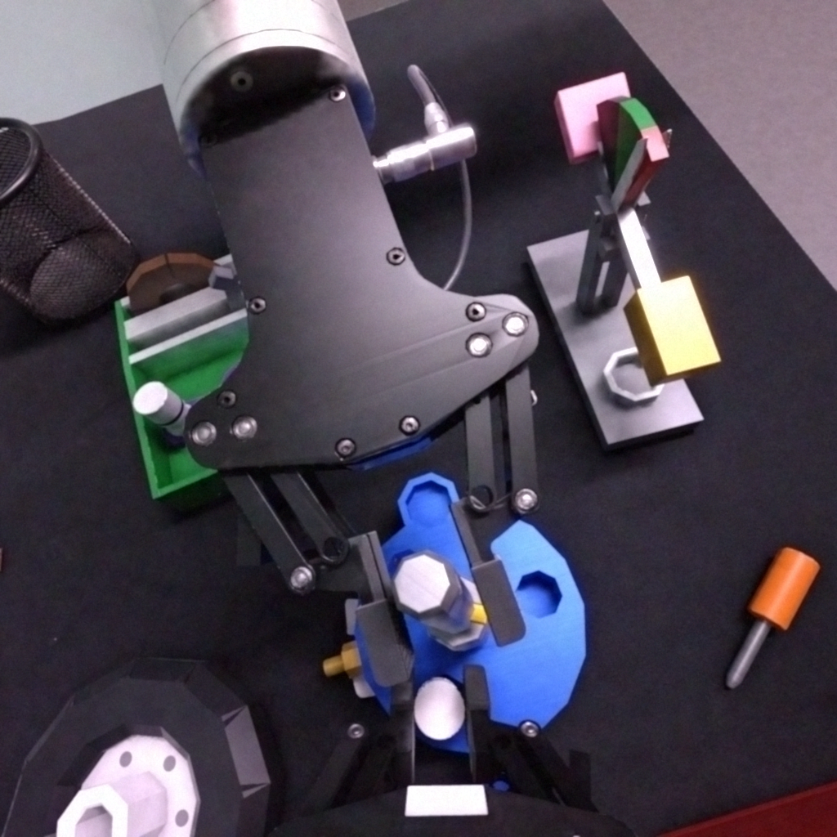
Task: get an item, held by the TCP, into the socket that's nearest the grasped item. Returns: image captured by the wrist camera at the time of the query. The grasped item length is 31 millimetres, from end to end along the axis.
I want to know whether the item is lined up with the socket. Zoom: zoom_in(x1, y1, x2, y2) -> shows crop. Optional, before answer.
zoom_in(380, 660, 490, 770)
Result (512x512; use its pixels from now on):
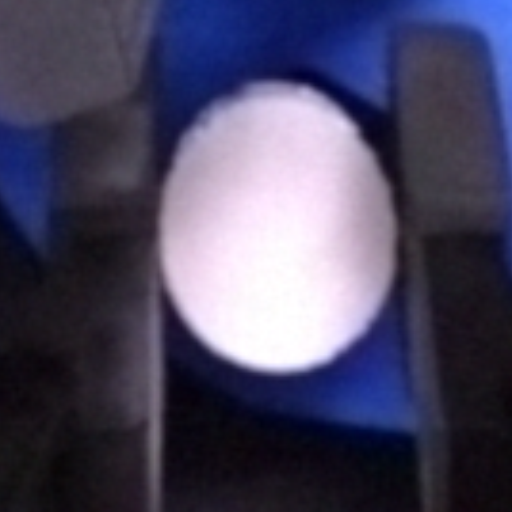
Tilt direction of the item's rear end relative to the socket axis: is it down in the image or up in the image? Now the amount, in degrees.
0 deg
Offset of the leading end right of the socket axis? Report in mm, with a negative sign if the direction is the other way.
-2
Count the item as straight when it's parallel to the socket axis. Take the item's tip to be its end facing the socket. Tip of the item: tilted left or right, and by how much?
Left by 8°
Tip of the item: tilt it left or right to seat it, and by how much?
Right by 8°
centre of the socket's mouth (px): (300, 191)
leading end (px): (273, 197)
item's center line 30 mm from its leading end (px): (277, 229)
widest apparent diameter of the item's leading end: 235 px
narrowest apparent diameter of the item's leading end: 207 px
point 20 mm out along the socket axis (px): (273, 212)
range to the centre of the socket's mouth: 24.1 cm
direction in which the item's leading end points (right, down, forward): [0.03, 0.42, 0.91]
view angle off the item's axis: 4 deg
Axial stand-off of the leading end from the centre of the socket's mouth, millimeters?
Unclear when looking along the axis: about 0 to 23 mm. A side view would help.
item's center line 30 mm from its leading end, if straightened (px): (224, 232)
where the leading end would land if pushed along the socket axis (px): (277, 195)
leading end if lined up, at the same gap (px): (297, 194)
